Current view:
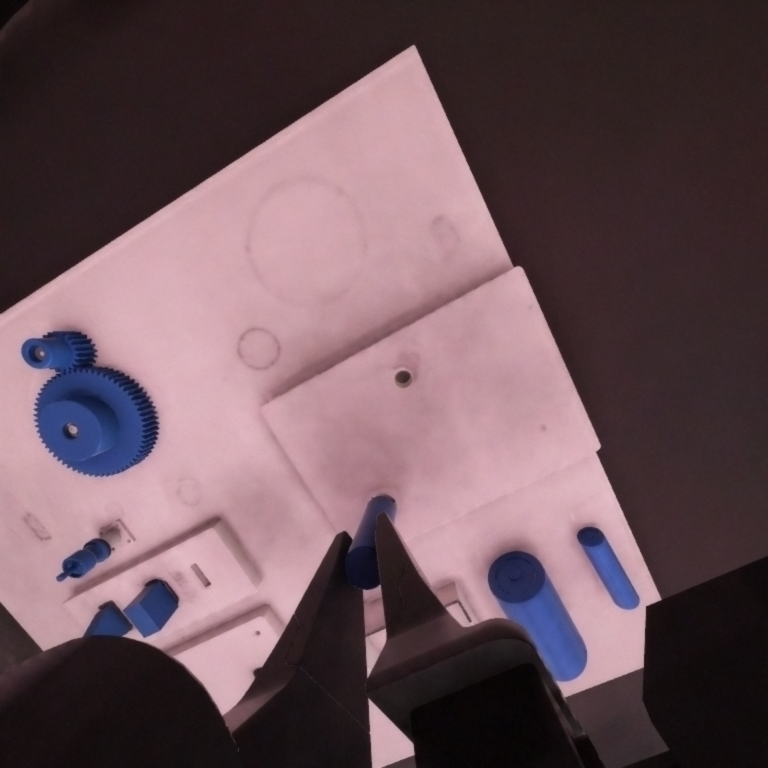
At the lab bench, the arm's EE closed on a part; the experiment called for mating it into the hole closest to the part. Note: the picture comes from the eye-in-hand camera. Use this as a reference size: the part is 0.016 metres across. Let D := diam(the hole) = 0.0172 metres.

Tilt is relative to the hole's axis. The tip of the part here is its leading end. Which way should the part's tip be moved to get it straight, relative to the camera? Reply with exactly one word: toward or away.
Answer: toward
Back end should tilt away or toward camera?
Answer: away
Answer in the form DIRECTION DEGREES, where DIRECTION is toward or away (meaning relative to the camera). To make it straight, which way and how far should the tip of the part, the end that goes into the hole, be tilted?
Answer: toward 10
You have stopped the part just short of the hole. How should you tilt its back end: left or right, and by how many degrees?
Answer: Right, 6°
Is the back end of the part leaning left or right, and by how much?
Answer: Left, 6°
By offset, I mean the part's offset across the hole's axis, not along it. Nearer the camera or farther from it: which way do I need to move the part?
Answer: Farther from it.
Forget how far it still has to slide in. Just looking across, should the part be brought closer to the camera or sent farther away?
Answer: farther away
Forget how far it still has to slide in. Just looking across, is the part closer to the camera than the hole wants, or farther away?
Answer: closer
